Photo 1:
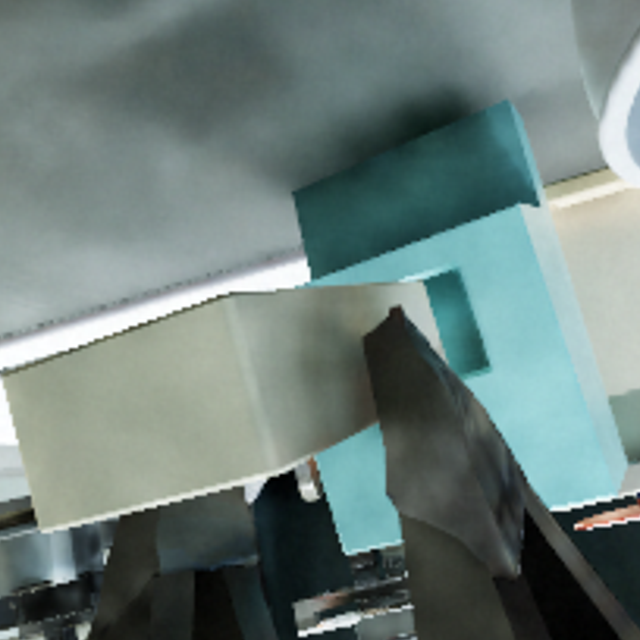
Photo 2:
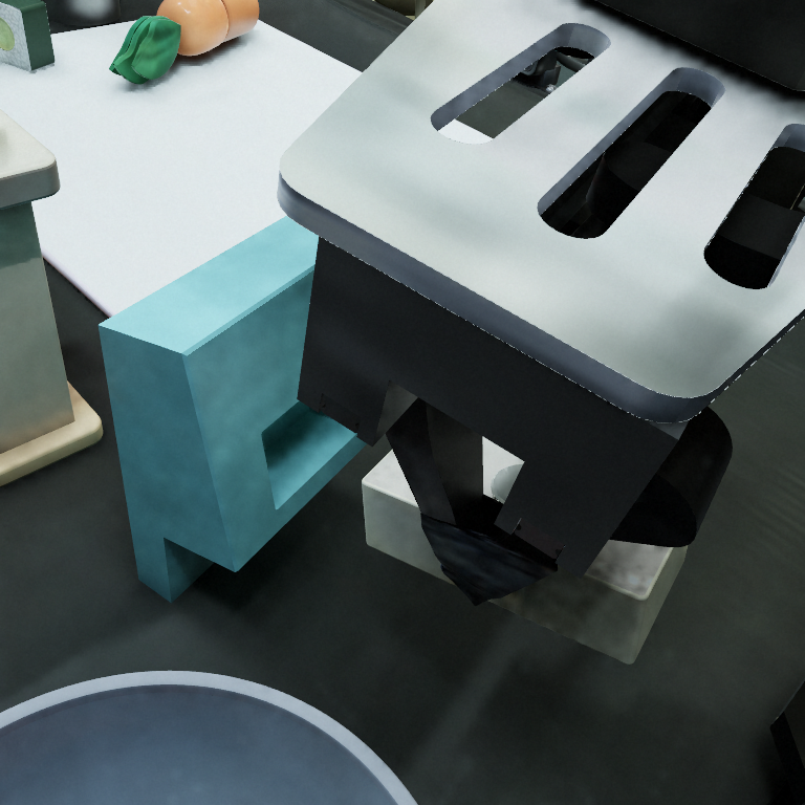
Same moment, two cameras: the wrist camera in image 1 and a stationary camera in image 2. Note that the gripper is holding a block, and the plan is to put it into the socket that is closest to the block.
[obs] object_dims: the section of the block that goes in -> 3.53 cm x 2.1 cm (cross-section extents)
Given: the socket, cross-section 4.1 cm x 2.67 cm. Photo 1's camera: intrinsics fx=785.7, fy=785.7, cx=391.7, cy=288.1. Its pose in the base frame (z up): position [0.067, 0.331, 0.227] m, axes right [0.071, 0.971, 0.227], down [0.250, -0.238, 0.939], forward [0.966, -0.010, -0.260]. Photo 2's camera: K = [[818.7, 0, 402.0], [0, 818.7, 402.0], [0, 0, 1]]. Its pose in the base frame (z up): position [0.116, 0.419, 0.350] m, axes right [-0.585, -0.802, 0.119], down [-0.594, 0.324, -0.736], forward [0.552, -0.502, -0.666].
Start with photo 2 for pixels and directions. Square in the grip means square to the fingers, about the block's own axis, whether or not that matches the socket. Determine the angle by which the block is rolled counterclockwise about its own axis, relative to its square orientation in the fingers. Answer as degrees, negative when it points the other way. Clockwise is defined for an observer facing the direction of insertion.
-6
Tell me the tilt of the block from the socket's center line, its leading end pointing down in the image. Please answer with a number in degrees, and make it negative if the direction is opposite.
-1
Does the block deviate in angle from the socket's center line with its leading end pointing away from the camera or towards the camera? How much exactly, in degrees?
0 degrees
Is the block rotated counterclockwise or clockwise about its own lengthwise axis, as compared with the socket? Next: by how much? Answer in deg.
Clockwise, 1 degree
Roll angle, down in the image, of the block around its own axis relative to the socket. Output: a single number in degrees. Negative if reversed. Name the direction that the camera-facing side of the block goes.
-1
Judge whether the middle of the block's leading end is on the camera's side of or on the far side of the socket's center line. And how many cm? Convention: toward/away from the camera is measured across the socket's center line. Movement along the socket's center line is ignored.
Camera's side, 0.35 cm
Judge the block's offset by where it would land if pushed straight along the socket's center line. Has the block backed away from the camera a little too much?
No
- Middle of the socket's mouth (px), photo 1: [395, 341]
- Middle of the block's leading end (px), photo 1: [360, 354]
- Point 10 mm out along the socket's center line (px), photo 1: [379, 346]
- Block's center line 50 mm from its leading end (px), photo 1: [219, 394]
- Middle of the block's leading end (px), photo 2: [400, 473]
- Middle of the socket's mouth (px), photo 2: [316, 430]
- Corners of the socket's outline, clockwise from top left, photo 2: [260, 432], [354, 354], [361, 429], [275, 511]
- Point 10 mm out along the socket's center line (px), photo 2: [345, 441]
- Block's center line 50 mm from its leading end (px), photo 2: [584, 545]
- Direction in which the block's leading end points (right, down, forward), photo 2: [-0.84, -0.29, 0.46]
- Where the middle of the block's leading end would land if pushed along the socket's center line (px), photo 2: [305, 438]
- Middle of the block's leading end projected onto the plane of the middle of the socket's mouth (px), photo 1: [413, 338]
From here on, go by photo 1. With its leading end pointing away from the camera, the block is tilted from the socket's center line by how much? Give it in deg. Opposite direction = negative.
1
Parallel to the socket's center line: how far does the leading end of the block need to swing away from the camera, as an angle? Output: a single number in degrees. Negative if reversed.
-1
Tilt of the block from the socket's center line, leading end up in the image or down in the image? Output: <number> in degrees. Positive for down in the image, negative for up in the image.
1
